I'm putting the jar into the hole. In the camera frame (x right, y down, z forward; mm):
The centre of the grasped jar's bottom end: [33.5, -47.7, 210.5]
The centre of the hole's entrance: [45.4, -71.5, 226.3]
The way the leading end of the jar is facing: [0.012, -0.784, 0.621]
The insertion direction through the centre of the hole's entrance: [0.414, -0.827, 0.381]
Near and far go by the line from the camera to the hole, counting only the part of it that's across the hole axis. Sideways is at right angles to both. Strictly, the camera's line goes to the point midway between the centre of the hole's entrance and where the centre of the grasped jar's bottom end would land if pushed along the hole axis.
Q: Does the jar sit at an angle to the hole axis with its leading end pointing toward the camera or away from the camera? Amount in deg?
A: away, 18 degrees

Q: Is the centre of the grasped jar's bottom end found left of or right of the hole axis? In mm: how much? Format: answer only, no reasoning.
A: 0 mm

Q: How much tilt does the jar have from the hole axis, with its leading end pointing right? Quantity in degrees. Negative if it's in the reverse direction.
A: -21

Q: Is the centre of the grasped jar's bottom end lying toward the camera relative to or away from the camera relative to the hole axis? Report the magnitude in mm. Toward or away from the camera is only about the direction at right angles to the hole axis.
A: toward, 5 mm
